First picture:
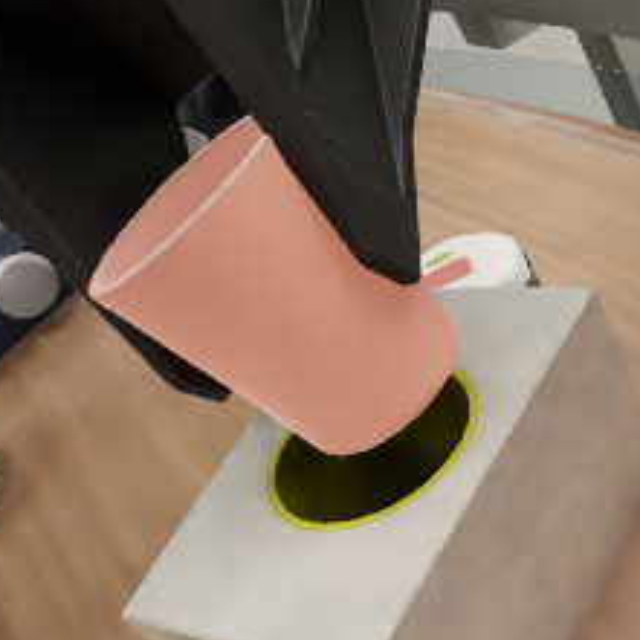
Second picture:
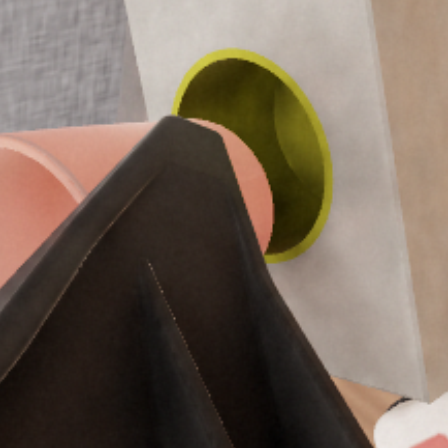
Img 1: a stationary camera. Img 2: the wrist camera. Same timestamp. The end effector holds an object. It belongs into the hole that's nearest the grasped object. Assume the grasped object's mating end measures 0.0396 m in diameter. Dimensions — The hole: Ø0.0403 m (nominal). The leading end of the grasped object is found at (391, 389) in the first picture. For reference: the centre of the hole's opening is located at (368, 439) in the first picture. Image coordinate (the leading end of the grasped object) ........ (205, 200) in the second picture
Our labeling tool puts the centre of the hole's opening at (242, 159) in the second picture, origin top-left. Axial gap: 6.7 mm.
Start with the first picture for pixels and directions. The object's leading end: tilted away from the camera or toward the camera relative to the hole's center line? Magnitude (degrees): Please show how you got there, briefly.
If it were straight, the object would be seen about 56° from end-on
It's seen about 65° from end-on
Its rear end leans 65 - 56 = 9° away from the camera, so its leading end points toward the camera
Final answer: Toward, 9°
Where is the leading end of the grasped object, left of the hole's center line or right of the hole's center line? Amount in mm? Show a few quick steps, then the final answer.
Leading end at (391, 389), hole at (368, 439)
Gap along the axis ≈ 6.7 mm
Pushed straight in, it lands at (408, 415)
Its miss has a component of 46.1 px right
Scale that way ≈ 5.43 px/mm
Offset = 46.1 / 5.43 = 8.5 mm
Final answer: Right, 8.5 mm
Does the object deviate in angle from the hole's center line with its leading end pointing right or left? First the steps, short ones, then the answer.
Leading end at (391, 389)
50 mm back along its center line: (189, 200)
If it were straight, that would be at (241, 173)
The difference has a component of 58.2 px left
At about 6.43 px/mm, that's 58.2 / 6.43 = 9.1 mm
Its rear end leans asin(9.1 / 50) = 10° that way, so its leading end points right
Final answer: Right
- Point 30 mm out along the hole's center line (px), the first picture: (284, 322)
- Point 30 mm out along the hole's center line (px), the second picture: (123, 202)
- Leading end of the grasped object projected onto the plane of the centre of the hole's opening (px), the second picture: (229, 190)
